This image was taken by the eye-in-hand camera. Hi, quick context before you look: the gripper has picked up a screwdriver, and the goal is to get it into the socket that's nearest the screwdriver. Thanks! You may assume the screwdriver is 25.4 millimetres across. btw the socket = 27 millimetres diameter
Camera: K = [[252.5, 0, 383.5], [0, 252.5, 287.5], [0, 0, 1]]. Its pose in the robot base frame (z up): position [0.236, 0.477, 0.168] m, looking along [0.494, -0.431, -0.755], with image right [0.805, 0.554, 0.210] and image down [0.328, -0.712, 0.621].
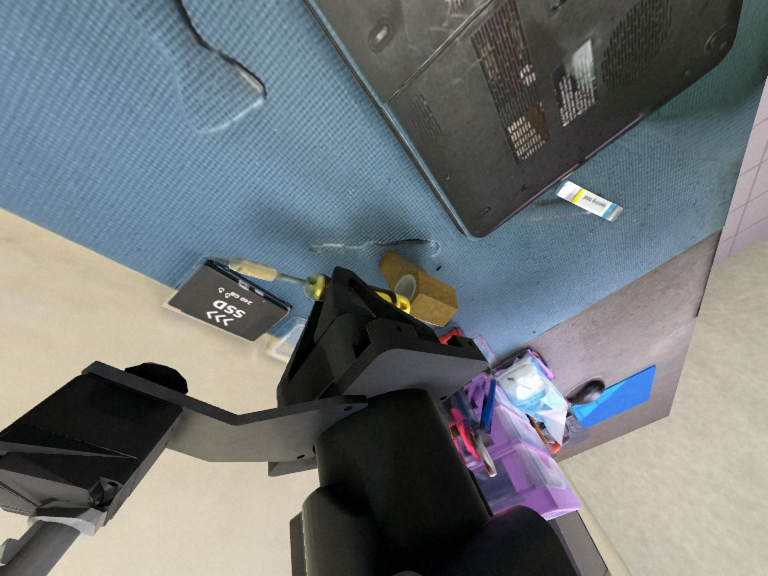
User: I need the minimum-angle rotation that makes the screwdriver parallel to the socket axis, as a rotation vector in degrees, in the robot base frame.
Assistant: [0, -8, -1]
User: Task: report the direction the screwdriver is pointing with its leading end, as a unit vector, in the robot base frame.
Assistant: [0.99, 0.01, -0.13]
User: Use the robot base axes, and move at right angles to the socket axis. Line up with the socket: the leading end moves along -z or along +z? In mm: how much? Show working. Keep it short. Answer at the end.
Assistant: Move down in the image ≈ -15.1 mm, along [0.00, -0.86, 0.51]
Move farther from the camera ≈ 16.9 mm, along [0.00, -0.51, -0.86]
z: -15.1 × 0.51 + 16.9 × -0.86 = -22.2 mm
Answer: 22.2 mm -z
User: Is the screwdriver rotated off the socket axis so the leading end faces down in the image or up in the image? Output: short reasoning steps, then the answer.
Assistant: Leading end at (405, 309)
50 mm back along its center line: (356, 297)
If it were straight, that would be at (355, 290)
The difference has a component of 5.2 px down in the image
At about 1.33 px/mm, that's 5.2 / 1.33 = 3.9 mm
Its tail end leans asin(3.9 / 50) = 4° that way, so its leading end points up in the image
Answer: Up
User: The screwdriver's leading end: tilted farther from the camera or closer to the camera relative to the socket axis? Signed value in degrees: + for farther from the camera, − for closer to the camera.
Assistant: 6
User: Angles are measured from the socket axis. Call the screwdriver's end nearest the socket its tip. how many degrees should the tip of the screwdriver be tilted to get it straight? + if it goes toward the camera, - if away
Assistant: +6°
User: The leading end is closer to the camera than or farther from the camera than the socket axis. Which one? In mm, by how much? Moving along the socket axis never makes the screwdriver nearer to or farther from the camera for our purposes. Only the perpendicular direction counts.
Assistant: 16.9 mm closer
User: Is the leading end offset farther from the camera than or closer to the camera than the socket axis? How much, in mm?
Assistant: 16.9 mm closer
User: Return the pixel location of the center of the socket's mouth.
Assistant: (404, 290)
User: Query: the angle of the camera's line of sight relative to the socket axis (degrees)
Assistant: 56
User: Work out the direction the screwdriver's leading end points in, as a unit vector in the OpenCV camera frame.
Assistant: [0.78, 0.23, 0.58]
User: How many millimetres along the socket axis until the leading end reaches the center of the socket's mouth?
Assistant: 2.8 mm
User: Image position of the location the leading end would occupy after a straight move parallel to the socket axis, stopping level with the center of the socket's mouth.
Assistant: (408, 310)
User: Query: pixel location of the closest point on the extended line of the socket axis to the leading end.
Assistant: (401, 289)
